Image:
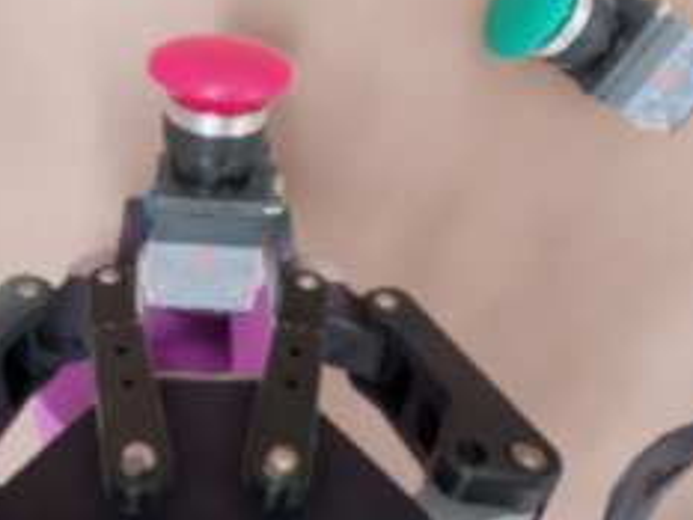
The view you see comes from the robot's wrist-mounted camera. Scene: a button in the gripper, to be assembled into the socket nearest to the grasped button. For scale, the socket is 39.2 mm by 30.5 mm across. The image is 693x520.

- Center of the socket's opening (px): (178, 341)
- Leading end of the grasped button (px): (198, 286)
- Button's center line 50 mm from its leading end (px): (212, 149)
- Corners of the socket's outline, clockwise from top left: (128, 309), (230, 316), (233, 376), (119, 368)
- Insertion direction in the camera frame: [-0.10, 0.85, 0.51]
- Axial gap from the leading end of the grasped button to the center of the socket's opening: 33.9 mm
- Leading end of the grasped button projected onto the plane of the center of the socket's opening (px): (189, 361)
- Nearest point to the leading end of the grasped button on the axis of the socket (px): (185, 266)

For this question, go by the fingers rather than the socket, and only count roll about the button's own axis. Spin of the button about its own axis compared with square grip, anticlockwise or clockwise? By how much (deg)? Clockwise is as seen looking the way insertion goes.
Anticlockwise, 1°

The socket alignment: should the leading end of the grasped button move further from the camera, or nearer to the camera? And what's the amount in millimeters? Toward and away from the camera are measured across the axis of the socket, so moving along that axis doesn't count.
Further, 9.6 mm
